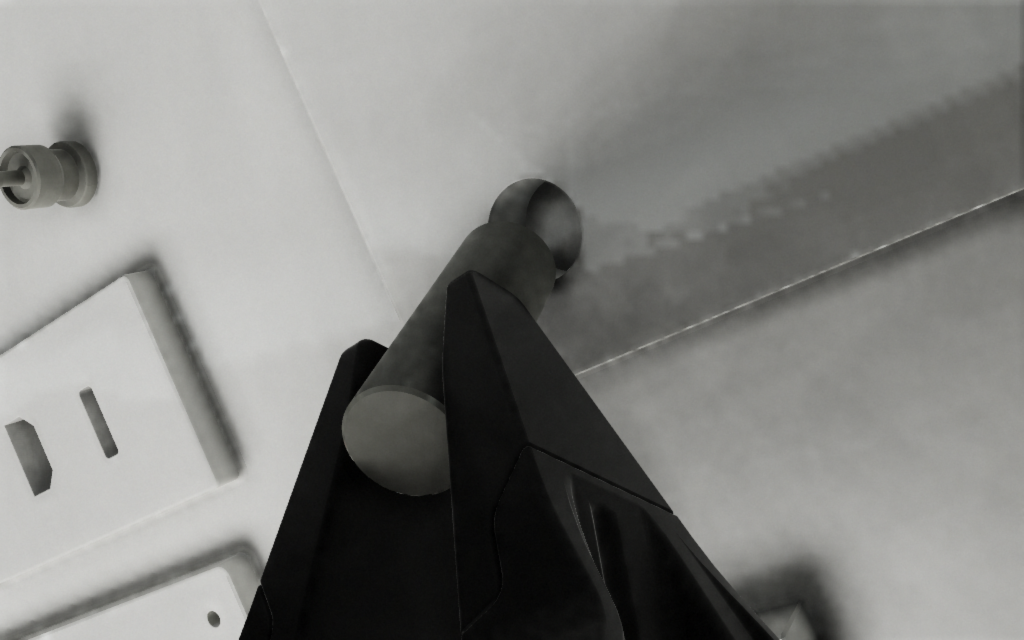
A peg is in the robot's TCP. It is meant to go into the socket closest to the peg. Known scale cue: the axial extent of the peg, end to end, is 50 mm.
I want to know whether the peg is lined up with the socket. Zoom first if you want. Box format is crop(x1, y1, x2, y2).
crop(190, 0, 640, 450)
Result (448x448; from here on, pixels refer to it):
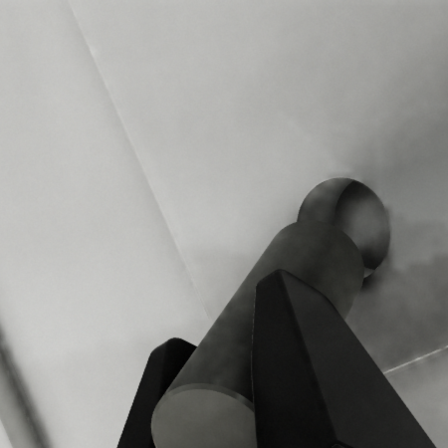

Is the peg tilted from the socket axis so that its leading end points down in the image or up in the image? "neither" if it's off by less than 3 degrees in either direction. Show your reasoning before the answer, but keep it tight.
Leading end at (315, 265)
30 mm back along its center line: (260, 360)
If it were straight, that would be at (211, 295)
The difference has a component of 75.0 px down in the image
At about 7.35 px/mm, that's 75.0 / 7.35 = 10.2 mm
Its rear end leans asin(10.2 / 30) = 20° that way, so its leading end points up in the image
Answer: up

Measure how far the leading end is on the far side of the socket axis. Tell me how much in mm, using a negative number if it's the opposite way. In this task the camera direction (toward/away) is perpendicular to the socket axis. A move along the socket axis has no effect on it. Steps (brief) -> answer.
Leading end at (315, 265), socket at (342, 230)
Gap along the axis ≈ 4.3 mm
Pushed straight in, it lands at (328, 261)
Its miss has a component of 21.2 px away from the camera
Scale that way ≈ 5.41 px/mm
Offset = 21.2 / 5.41 = 3.9 mm
Answer: 3.9

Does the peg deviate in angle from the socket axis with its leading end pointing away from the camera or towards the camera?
away
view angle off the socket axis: 27 degrees
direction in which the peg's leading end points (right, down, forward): [0.25, -0.47, 0.85]
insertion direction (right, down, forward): [0.47, -0.18, 0.87]
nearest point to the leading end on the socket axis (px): (329, 233)
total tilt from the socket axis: 21 degrees
